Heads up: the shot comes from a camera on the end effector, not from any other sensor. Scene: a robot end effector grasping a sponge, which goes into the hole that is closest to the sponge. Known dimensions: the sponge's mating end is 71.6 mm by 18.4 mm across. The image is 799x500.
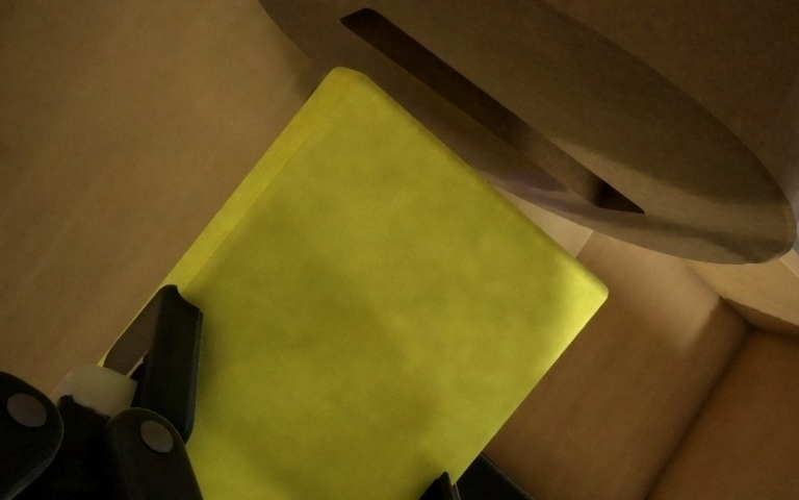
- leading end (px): (481, 180)
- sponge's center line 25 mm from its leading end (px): (402, 278)
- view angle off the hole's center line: 74.7°
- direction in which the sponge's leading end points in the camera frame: [0.63, -0.78, -0.04]
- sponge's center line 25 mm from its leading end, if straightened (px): (419, 290)
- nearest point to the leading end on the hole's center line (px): (468, 173)
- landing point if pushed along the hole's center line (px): (511, 127)
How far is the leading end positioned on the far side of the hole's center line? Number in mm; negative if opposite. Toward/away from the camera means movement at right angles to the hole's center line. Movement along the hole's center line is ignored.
+0.2
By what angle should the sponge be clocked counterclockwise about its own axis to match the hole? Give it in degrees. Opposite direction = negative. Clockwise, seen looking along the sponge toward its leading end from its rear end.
+0.6
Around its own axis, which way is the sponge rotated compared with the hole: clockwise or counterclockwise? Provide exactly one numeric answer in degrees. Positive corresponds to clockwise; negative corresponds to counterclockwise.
+0.6
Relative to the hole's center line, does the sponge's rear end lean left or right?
left
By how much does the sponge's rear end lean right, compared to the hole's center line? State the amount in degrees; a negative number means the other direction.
-9.5
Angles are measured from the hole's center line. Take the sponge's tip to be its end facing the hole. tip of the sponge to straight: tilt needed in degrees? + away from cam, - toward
+6.6°
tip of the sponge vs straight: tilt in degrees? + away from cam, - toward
-6.6°
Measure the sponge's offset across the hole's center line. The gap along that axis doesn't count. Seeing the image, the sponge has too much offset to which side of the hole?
The right
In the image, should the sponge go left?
Yes
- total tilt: 11.6°
